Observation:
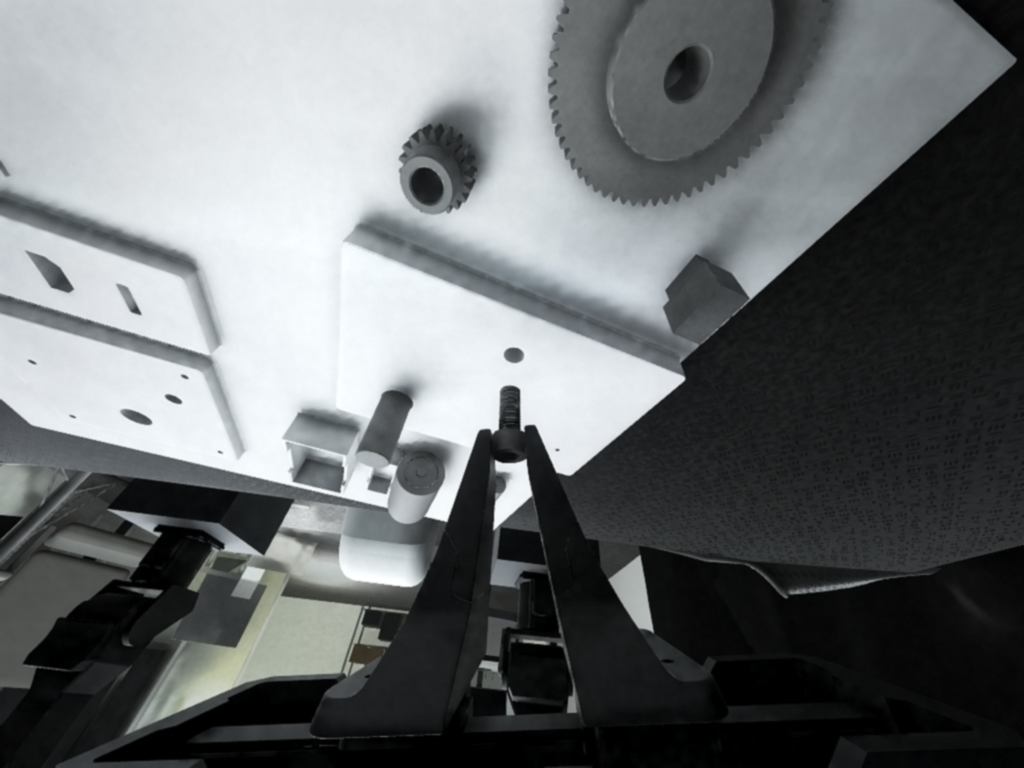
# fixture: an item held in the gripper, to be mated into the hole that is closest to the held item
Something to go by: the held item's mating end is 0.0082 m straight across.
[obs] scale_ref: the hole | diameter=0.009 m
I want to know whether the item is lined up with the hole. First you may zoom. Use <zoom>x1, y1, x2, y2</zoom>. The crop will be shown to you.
<zoom>440, 300, 590, 450</zoom>
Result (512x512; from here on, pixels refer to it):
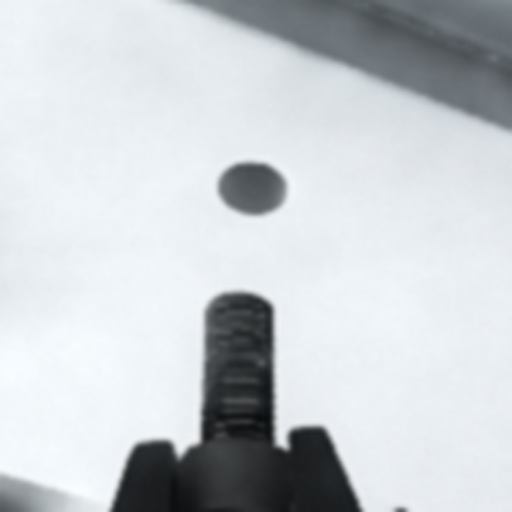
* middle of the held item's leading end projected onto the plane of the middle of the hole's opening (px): (253, 189)
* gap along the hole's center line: 21 mm
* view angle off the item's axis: 55.1°
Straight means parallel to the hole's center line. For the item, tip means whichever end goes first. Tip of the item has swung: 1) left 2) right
1
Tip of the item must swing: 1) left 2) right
2
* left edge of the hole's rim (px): (218, 185)
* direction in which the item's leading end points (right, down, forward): [0.01, -0.81, 0.59]
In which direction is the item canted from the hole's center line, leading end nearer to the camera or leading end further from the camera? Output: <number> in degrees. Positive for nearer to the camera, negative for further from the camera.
6.7
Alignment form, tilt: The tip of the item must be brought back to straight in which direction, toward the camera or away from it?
The tip must be brought back 6.7° away from the camera.
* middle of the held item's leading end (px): (239, 309)
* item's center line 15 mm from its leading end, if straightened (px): (227, 411)
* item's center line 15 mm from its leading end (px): (238, 421)
